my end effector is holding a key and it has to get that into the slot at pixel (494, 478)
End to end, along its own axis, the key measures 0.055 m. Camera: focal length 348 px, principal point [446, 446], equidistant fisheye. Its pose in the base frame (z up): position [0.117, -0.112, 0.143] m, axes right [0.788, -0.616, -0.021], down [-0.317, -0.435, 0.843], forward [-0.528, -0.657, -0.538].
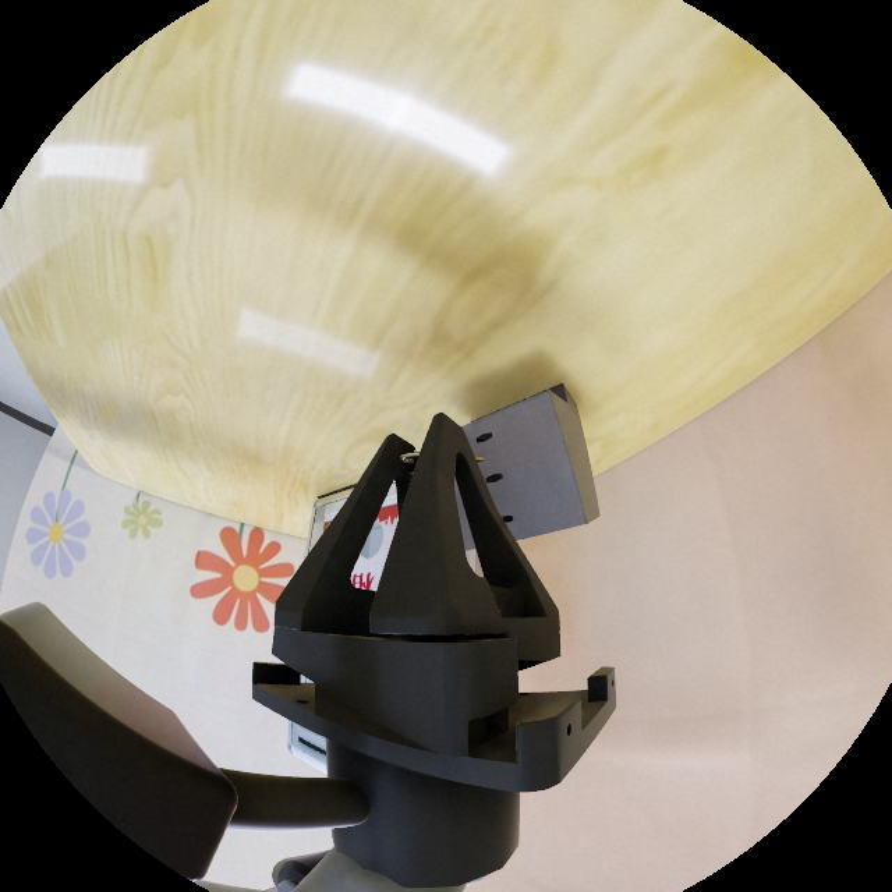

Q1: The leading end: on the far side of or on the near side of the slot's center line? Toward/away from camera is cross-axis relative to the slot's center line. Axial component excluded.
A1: near side
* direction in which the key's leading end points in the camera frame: [0.57, 0.03, 0.82]
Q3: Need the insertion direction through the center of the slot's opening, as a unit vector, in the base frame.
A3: [0.00, -0.92, -0.38]
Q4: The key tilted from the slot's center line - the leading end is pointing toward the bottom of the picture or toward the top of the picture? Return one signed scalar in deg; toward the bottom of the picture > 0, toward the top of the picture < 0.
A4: -3
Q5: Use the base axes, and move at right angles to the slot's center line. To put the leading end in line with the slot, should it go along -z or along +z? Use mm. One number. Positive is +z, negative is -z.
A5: 6.5
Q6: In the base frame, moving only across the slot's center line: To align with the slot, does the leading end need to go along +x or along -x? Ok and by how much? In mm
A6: -x, 5.9 mm
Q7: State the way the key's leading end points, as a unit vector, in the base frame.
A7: [0.01, -0.90, -0.43]
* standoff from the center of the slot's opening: 19.7 mm
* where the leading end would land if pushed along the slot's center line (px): [500, 461]
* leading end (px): [482, 460]
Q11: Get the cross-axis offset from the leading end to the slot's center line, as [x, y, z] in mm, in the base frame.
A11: [-5.9, -2.7, 6.5]
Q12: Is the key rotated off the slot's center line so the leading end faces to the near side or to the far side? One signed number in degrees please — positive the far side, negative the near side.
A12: 1
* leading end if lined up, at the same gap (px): [474, 478]
